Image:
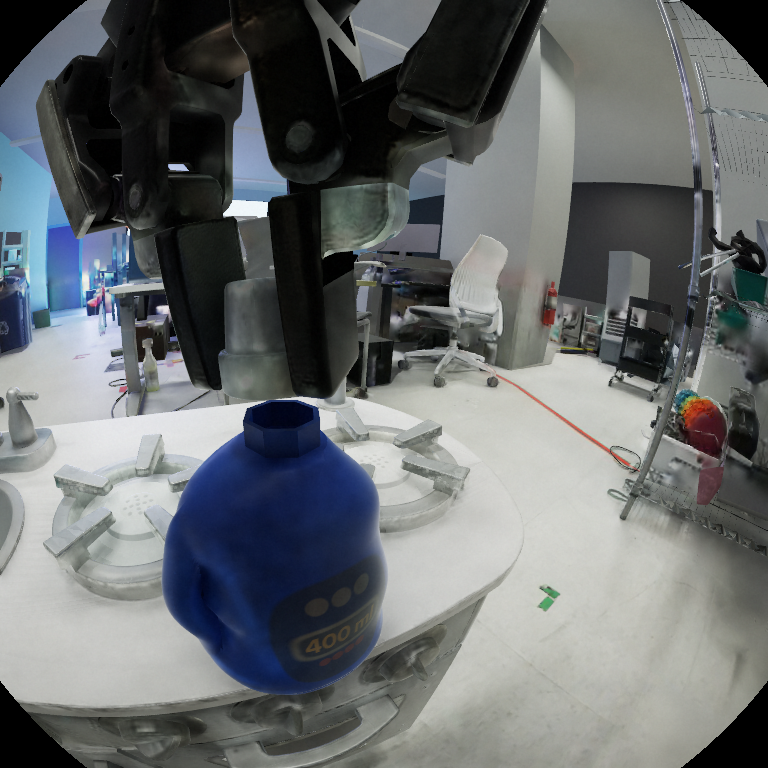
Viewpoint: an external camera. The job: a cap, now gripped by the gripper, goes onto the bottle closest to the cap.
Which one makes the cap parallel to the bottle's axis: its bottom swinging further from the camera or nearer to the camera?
Further
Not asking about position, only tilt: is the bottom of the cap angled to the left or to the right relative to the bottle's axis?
Right
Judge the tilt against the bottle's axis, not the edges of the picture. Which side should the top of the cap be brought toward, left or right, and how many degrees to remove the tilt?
Right, 5.3°
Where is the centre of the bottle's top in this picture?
(281, 413)
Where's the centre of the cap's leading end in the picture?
(275, 384)
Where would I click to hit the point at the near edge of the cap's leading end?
(275, 401)
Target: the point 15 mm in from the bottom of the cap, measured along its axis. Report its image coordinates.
(269, 318)
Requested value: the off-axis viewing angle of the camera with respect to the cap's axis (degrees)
74.3
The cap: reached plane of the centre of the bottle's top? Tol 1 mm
No
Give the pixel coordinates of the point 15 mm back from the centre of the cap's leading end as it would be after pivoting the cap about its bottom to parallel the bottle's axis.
(275, 318)
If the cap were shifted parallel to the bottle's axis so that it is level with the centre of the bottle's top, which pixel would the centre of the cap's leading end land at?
(276, 416)
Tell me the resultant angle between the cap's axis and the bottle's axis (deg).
6.0
